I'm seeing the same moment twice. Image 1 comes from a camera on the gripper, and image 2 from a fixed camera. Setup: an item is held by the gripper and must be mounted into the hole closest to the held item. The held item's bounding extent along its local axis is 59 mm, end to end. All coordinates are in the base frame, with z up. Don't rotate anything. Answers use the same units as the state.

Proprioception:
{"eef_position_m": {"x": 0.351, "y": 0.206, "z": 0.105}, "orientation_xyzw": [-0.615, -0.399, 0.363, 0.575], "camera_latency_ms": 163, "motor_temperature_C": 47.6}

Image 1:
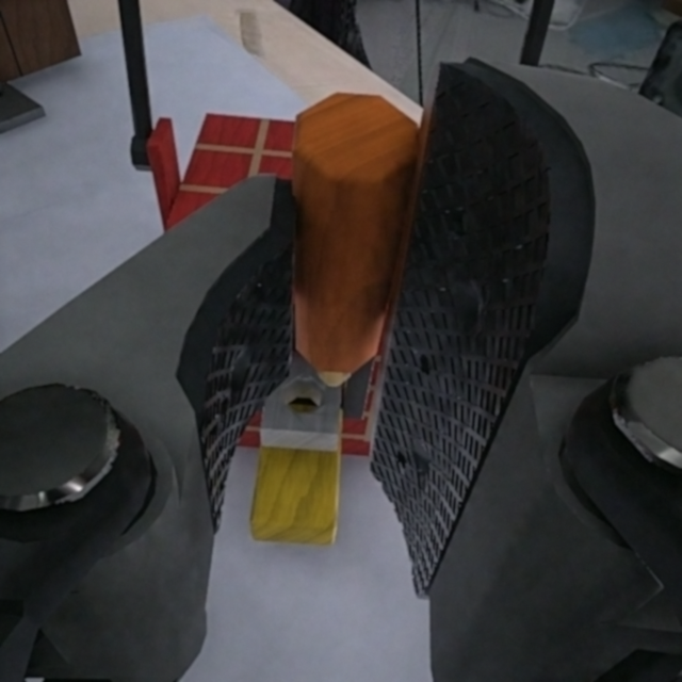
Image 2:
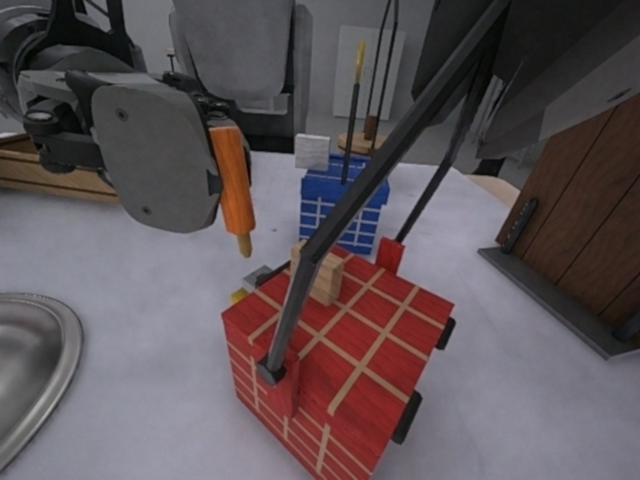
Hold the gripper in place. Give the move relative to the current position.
{"x": 0.000, "y": 0.000, "z": 0.000}
